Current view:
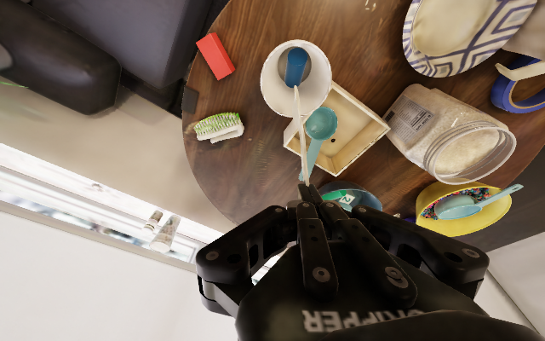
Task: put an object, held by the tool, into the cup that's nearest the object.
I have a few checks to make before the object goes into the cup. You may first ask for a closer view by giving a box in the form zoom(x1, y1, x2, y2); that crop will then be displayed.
zoom(210, 0, 410, 200)
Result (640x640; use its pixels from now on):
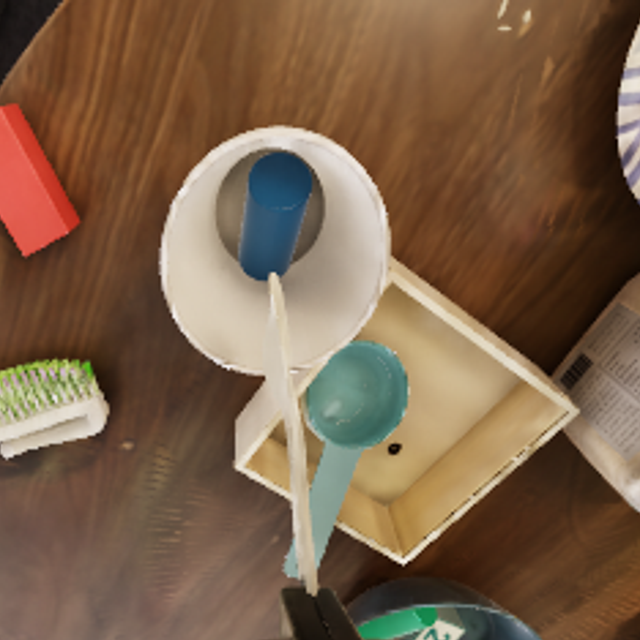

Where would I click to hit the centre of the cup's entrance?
[272, 266]

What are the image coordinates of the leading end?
[275, 291]

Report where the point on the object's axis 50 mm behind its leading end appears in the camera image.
[288, 394]

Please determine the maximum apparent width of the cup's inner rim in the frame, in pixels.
235 px

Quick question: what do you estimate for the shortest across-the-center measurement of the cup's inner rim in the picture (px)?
213 px

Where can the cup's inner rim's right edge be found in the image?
[381, 268]

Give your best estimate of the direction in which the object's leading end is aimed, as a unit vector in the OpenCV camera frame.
[-0.02, -0.87, 0.49]

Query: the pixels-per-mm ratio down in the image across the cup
2.8

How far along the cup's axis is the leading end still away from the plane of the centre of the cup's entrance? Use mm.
Hard to tell from nearly end-on: probably 8 to 36 mm. A side view would help.

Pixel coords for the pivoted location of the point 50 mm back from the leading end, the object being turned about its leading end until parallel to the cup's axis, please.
[279, 340]

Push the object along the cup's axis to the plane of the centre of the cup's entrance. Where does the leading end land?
[273, 277]

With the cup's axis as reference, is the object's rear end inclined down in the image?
Yes

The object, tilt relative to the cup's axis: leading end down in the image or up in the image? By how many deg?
Up, 22 deg

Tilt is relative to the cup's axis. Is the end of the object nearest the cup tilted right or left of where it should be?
left

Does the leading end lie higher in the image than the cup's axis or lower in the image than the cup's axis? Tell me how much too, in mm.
Lower, 3.8 mm
